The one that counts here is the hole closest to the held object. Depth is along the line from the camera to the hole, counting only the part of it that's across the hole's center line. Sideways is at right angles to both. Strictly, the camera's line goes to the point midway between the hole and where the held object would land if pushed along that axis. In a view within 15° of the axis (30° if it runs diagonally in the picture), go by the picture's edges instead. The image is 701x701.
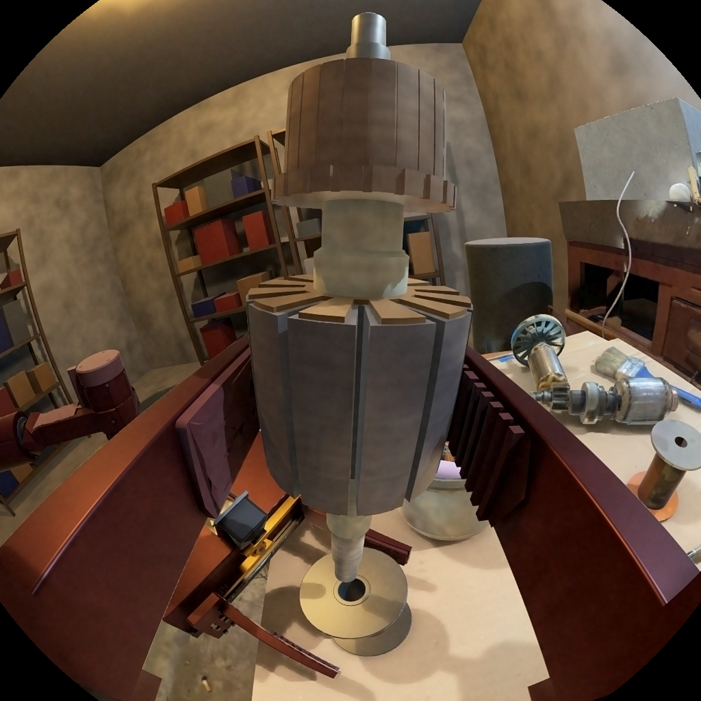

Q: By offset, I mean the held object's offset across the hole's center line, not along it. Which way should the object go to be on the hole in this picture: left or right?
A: left

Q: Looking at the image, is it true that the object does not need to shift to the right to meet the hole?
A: Yes

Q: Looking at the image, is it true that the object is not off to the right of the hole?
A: No

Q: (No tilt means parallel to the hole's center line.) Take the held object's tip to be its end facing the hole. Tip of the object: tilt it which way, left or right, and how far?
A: 11° to the right

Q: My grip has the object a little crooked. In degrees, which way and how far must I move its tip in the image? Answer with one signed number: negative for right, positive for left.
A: -11°

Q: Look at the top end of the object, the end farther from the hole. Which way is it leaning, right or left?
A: Right

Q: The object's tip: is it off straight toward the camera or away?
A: Away, by 6°.

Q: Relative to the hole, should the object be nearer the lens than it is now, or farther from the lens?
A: Farther

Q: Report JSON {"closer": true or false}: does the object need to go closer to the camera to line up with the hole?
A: {"closer": false}

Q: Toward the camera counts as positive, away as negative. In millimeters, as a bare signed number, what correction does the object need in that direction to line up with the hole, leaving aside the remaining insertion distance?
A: -1.0
